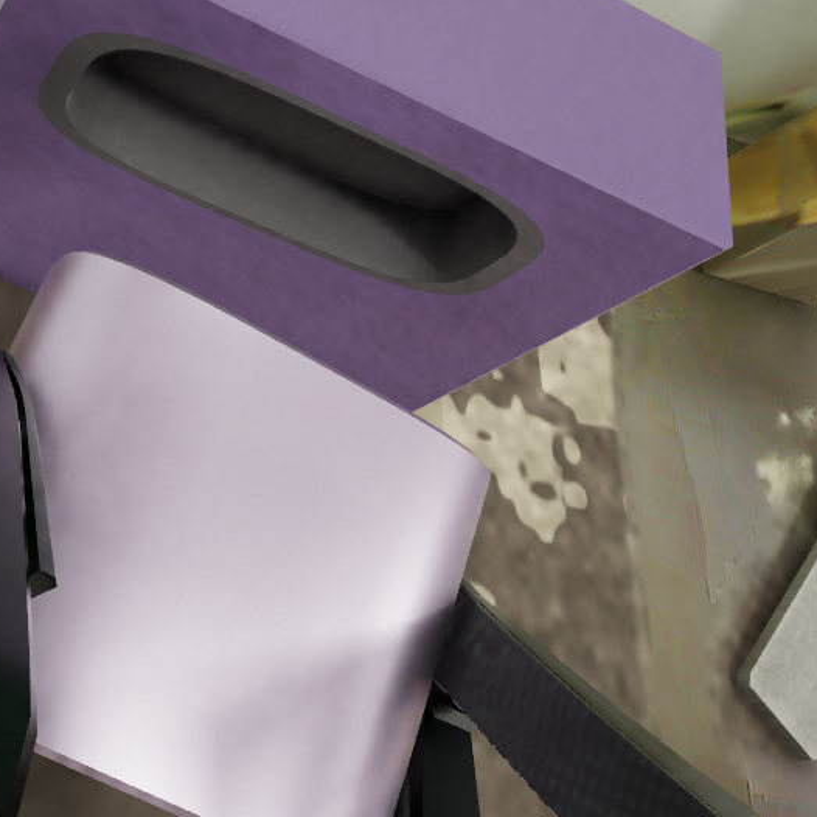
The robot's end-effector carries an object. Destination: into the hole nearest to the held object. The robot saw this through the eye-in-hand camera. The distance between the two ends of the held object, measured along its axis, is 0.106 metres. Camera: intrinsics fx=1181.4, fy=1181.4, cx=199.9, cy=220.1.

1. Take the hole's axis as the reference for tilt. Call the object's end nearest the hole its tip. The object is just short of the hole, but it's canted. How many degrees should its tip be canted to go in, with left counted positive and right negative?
+11°
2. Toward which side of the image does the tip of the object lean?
Right
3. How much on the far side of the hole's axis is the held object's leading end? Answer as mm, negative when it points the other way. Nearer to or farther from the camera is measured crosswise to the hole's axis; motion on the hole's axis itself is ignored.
2.1
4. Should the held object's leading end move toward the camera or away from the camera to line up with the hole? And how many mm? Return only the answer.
toward, 2.1 mm
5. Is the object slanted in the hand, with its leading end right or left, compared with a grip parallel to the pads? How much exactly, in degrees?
right, 1 deg
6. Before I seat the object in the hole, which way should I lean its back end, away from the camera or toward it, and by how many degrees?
Toward the camera, by 6 degrees.
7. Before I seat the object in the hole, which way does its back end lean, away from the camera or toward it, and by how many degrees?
Away from the camera, by 6 degrees.
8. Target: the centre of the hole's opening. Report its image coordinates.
(295, 177)
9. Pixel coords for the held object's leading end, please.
(275, 364)
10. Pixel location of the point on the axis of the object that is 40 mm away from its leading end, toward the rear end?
(133, 732)
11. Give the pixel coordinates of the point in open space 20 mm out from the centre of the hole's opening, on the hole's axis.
(268, 323)
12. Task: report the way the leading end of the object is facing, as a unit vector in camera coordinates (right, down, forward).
[0.37, -0.83, 0.42]
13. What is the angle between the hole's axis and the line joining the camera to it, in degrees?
55 deg
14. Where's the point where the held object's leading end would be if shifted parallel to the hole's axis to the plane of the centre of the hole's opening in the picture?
(306, 189)
